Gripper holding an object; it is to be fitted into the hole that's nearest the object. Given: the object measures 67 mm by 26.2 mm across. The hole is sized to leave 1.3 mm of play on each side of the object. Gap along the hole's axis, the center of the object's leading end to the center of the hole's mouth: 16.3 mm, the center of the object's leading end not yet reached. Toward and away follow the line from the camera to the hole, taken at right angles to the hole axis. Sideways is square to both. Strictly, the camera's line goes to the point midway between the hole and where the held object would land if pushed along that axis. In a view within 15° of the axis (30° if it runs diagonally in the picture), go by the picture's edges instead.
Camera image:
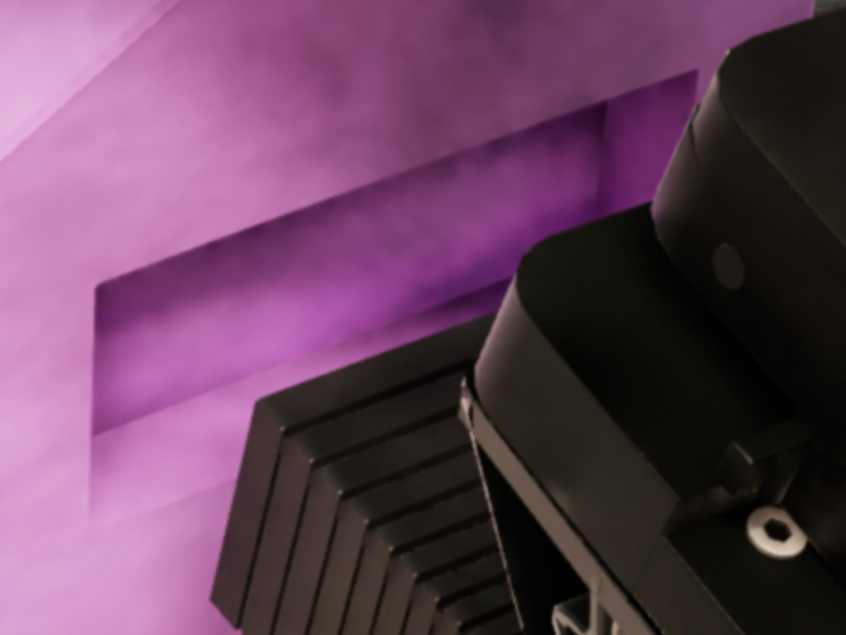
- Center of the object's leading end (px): (526, 389)
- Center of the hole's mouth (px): (400, 295)
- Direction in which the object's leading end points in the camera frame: [-0.57, -0.62, 0.54]
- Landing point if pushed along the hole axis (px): (420, 301)
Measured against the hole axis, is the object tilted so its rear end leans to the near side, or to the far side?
Far side
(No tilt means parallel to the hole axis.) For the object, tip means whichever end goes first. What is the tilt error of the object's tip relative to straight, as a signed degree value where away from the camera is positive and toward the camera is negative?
-6.7°
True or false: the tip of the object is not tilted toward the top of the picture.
False
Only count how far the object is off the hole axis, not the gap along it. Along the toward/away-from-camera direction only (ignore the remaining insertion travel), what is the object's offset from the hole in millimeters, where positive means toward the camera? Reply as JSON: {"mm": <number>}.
{"mm": -2.9}
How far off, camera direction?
2.9 mm too far from the camera.
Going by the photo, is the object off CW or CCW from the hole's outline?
It's off 2.4° CW.
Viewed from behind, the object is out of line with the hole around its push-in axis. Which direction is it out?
Clockwise
